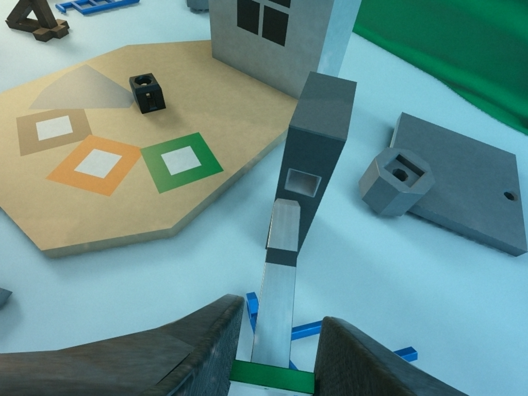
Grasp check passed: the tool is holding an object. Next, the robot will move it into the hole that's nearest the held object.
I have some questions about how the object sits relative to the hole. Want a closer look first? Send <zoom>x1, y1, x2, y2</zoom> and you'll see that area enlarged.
<zoom>190, 110, 370, 290</zoom>
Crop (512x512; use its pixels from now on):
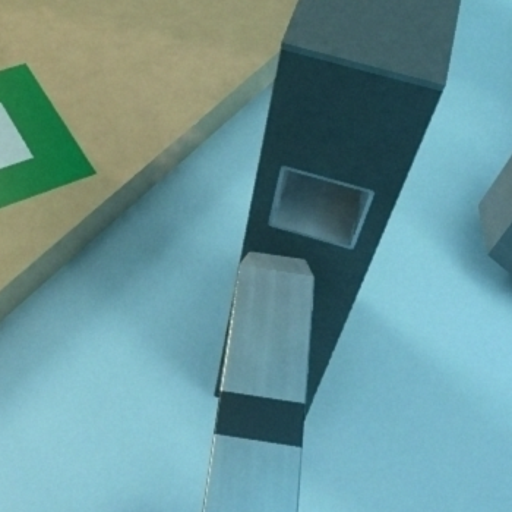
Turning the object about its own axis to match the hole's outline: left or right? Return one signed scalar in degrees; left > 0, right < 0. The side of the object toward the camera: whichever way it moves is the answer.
-1.5
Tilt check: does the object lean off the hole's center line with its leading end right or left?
Left
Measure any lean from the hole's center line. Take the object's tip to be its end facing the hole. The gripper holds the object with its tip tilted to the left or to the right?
The tip is tilted to the left.
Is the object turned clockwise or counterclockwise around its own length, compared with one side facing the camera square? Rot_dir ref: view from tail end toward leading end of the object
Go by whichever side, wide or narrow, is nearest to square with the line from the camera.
Clockwise
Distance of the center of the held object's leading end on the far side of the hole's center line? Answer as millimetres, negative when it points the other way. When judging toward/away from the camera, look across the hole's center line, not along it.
5.7
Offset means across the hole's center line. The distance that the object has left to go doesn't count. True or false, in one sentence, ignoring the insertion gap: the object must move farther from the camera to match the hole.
False, it must not move farther from the camera.
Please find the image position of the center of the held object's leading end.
[274, 271]
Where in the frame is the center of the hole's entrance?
[318, 209]
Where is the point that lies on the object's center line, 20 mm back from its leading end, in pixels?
[261, 389]
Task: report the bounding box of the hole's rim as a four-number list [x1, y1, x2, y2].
[271, 169, 370, 246]
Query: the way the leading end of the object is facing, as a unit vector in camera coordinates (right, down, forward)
[0.14, -0.78, 0.61]
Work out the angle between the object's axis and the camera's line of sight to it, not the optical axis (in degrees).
53.2
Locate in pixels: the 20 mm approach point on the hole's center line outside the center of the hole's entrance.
[288, 315]
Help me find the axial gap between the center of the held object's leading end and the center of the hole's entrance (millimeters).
9.3
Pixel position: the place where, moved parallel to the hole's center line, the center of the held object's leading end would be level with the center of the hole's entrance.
[288, 225]
